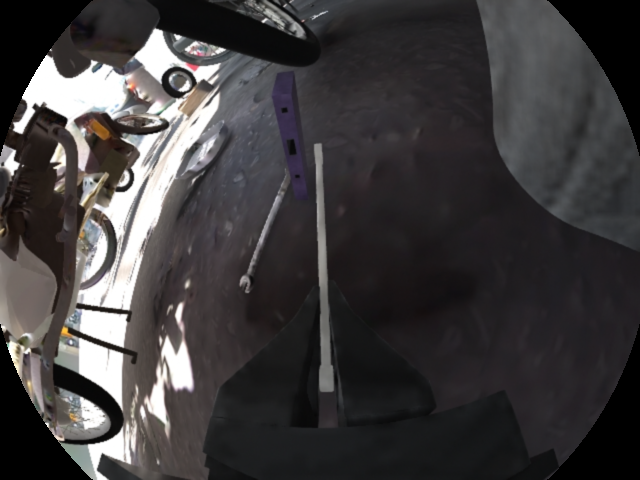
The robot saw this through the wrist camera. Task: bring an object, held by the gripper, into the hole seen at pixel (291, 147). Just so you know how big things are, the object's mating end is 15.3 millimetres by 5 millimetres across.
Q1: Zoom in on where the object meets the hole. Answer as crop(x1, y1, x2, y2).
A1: crop(270, 120, 380, 230)
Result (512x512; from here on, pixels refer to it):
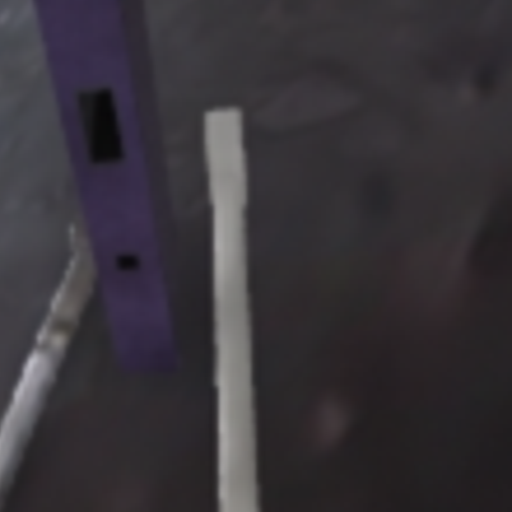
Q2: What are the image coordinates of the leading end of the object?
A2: (225,128)
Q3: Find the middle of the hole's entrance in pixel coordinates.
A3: (101,127)
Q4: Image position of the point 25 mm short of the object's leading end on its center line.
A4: (229,237)
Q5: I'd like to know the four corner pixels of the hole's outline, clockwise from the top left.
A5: (76,92), (111,89), (124,159), (91,162)
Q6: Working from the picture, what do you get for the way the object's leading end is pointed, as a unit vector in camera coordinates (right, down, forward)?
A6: [-0.03, -0.89, 0.46]
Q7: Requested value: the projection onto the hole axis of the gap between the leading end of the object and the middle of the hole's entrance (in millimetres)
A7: 5.9
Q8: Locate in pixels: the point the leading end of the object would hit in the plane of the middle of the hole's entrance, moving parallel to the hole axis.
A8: (224,105)
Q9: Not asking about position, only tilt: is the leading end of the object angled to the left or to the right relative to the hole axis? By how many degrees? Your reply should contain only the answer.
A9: 1.0° right
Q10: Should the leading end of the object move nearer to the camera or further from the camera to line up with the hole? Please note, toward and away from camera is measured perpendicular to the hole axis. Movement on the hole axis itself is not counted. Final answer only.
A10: Further
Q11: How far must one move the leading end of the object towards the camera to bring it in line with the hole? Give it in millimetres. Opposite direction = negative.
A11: -4.6
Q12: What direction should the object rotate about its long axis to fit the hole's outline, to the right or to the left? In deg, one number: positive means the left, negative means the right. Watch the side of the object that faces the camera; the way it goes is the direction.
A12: -1.6
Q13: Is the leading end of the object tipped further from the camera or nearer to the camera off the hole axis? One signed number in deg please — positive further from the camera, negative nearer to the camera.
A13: +2.0
